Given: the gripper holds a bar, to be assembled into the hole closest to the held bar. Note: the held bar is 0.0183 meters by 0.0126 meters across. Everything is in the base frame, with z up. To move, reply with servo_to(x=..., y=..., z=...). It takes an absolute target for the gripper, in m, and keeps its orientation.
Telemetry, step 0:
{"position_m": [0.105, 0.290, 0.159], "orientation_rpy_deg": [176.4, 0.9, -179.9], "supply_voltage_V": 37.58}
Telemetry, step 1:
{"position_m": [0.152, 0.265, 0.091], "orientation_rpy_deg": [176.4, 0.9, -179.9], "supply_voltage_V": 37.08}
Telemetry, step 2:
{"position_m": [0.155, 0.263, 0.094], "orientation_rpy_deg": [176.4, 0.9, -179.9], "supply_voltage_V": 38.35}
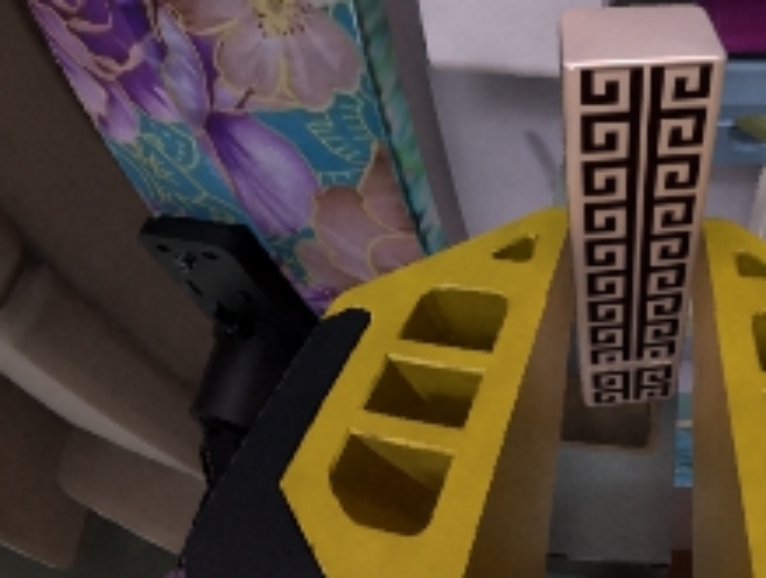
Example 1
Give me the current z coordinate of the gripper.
0.094
